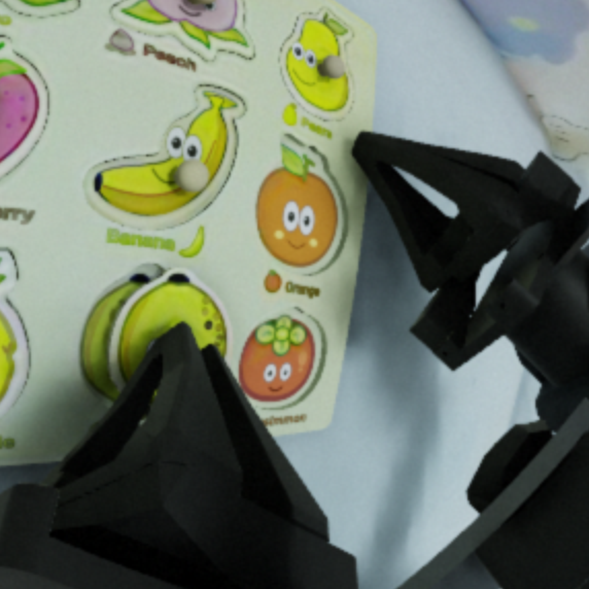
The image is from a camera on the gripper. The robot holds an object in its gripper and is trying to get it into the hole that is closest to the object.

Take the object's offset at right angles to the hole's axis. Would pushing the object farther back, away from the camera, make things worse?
Yes

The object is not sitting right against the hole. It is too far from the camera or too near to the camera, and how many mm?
Too far from the camera, by 9 mm.

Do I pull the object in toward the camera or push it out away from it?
Pull it in toward the camera, 9 mm.

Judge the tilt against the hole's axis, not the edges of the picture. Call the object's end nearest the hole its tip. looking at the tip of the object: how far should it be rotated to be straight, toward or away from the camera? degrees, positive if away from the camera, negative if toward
-7°

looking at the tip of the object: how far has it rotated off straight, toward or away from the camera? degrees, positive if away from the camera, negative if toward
+7°
